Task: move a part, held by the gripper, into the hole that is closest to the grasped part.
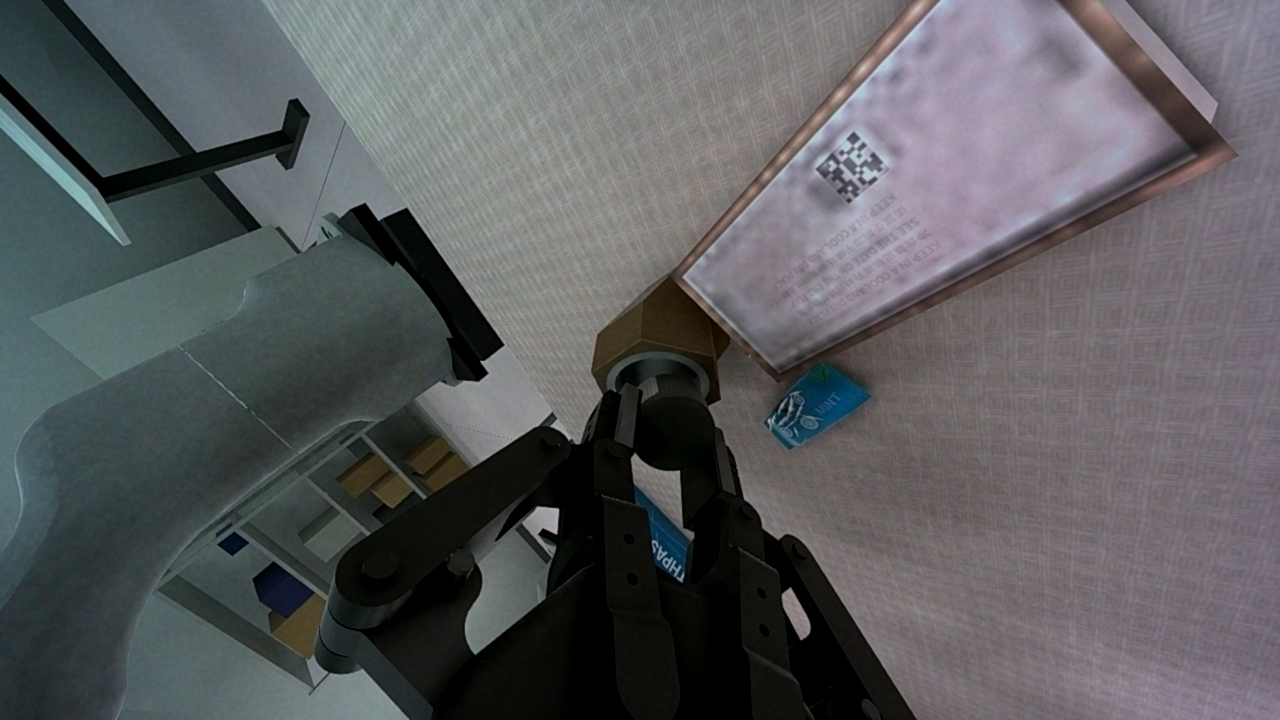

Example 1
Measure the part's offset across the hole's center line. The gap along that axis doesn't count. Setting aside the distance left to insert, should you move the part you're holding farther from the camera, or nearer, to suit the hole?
Nearer

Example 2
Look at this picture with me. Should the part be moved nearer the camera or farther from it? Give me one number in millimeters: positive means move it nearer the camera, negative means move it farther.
+4.4 mm

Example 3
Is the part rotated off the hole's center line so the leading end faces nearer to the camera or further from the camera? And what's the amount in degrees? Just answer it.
Further, 29°

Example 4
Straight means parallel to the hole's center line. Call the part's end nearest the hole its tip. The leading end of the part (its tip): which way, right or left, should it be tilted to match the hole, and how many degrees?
Right, 5°

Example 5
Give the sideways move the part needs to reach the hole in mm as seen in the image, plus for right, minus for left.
-3.9 mm

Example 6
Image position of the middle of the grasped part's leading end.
[666, 407]

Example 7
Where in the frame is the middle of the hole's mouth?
[657, 387]

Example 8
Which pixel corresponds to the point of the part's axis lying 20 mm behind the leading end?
[672, 431]

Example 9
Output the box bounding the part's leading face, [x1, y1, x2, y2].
[629, 372, 704, 441]

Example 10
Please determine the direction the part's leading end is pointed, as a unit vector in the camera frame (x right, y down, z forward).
[-0.04, -0.32, 0.95]

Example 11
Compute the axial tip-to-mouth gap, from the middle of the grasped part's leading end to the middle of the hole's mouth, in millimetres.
7.3 mm

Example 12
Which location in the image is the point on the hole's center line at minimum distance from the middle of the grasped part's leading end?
[657, 401]

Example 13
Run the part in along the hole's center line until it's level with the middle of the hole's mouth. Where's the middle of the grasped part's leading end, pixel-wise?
[667, 393]

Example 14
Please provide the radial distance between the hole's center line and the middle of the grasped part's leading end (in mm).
5.9 mm

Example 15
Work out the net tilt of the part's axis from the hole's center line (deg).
29°
